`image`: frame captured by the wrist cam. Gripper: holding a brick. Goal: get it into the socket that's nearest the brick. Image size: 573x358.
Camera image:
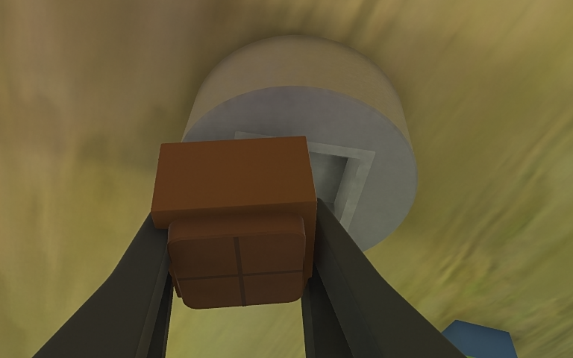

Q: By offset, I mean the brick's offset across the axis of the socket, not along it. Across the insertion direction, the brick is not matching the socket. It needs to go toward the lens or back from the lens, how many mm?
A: Back from the lens, 19.2 mm.
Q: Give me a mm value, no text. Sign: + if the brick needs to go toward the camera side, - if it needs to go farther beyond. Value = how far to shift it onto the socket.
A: -19.2
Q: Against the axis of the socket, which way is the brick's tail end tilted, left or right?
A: Right
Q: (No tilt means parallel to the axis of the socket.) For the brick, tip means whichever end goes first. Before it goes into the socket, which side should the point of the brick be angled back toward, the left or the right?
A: It should be angled back toward the right.
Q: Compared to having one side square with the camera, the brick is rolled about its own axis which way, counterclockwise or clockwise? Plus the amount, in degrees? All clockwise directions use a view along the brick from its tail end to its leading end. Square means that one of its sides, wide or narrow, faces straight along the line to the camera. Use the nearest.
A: 3° counterclockwise
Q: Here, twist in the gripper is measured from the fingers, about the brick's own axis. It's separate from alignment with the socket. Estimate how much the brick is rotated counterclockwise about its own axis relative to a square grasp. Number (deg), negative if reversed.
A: +9
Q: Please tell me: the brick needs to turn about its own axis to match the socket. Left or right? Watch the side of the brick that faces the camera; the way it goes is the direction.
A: Right
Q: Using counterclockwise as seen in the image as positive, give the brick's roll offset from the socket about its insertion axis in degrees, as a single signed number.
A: 9
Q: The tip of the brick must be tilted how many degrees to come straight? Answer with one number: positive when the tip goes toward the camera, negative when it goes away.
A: -3°
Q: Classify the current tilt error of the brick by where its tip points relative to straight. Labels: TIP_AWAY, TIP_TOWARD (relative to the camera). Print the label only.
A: TIP_TOWARD
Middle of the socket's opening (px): (294, 192)
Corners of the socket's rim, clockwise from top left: (246, 142), (361, 159), (335, 234), (236, 221)
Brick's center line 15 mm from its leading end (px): (239, 238)
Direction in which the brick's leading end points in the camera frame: [-0.08, -0.72, 0.69]
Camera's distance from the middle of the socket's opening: 14.4 cm
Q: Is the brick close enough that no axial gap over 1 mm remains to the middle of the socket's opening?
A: No
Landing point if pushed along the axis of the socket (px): (247, 136)
